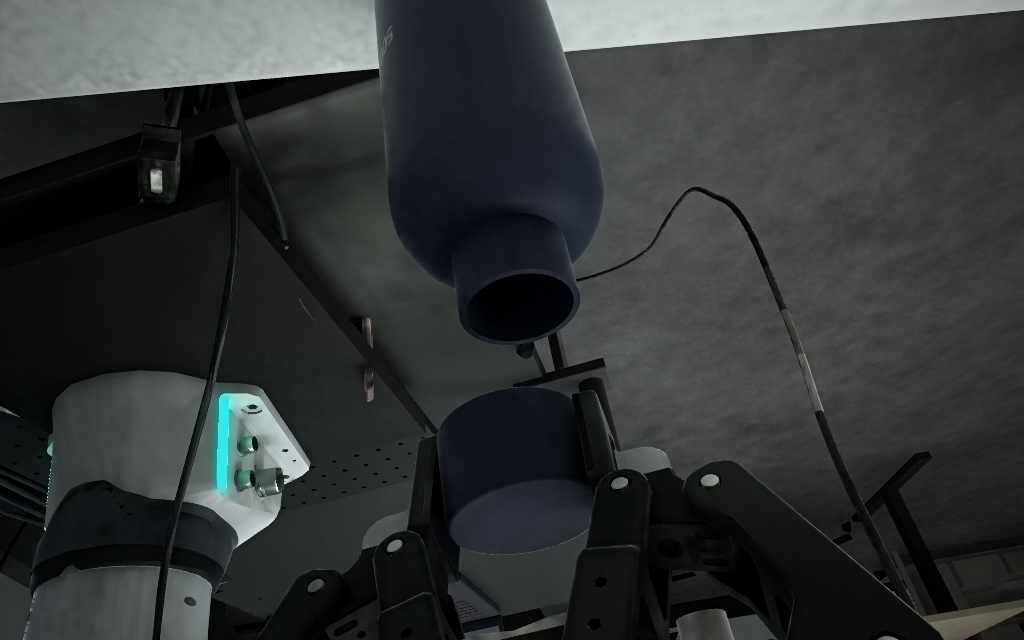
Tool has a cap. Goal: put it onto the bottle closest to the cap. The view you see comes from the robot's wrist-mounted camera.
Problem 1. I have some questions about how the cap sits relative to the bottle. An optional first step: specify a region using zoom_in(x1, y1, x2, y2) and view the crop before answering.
zoom_in(290, 220, 710, 640)
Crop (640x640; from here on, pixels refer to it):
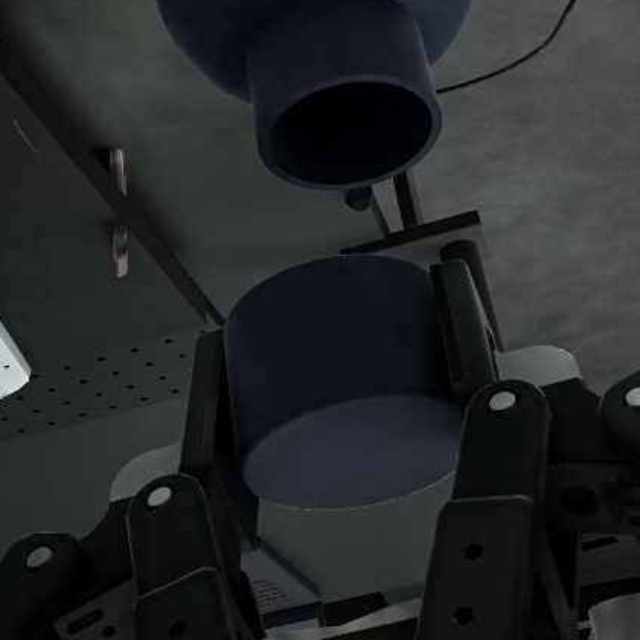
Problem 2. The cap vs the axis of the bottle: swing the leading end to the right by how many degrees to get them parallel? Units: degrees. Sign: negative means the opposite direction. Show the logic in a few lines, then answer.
Leading end at (335, 319)
20 mm back along its center line: (353, 415)
If it were straight, that would be at (352, 419)
The difference has a component of 1.8 px to the right
At about 5.69 px/mm, that's 1.8 / 5.69 = 0.3 mm
Its rear end leans asin(0.3 / 20) = 1° that way, so its leading end points to the left
Final answer: +1
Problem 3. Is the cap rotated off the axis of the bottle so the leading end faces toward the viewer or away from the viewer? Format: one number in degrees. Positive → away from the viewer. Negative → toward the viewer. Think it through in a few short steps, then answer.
Leading end at (335, 319)
20 mm back along its center line: (353, 415)
If it were straight, that would be at (352, 419)
The difference has a component of 3.5 px toward the viewer
At about 2.26 px/mm, that's 3.5 / 2.26 = 1.5 mm
Its rear end leans asin(1.5 / 20) = 4° that way, so its leading end points away from the viewer
Final answer: +4
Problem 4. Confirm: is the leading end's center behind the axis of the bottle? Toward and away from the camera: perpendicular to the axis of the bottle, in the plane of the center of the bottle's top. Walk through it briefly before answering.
Leading end at (335, 319), bottle at (350, 136)
Gap along the axis ≈ 31.9 mm
Pushed straight on, it lands at (312, 181)
Its miss has a component of 37.6 px away from the viewer
Scale that way ≈ 2.94 px/mm
Offset = 37.6 / 2.94 = 12.8 mm
Final answer: yes
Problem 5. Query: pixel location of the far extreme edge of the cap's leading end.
(348, 374)
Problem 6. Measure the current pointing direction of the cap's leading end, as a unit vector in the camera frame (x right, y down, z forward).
[-0.16, -0.74, 0.65]
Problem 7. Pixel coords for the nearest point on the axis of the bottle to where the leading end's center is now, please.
(379, 276)
